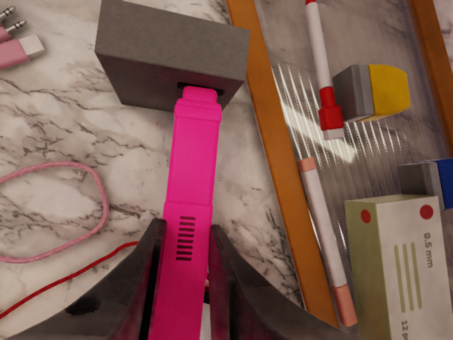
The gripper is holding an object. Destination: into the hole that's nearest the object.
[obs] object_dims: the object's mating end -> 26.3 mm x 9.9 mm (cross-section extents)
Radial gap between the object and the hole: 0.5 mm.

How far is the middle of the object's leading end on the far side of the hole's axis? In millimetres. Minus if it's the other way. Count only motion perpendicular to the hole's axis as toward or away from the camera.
-1.8
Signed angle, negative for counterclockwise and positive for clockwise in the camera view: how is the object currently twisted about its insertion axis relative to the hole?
-4°
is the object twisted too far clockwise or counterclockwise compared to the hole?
counterclockwise
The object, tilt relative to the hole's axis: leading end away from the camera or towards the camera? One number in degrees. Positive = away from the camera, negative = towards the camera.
+1
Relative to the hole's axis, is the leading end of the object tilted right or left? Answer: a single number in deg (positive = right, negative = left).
0
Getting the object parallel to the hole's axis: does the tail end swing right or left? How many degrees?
0°
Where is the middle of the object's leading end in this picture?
(200, 88)
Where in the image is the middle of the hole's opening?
(200, 89)
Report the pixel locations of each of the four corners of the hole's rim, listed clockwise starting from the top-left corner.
(177, 81), (225, 90), (222, 96), (176, 88)
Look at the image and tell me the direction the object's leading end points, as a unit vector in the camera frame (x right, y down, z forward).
[0.09, -0.99, 0.10]
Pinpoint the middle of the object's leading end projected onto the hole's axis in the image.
(200, 89)
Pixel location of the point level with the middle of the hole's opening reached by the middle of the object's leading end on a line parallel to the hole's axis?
(200, 88)
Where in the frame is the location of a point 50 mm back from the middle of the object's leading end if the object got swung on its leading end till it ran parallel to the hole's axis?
(191, 174)
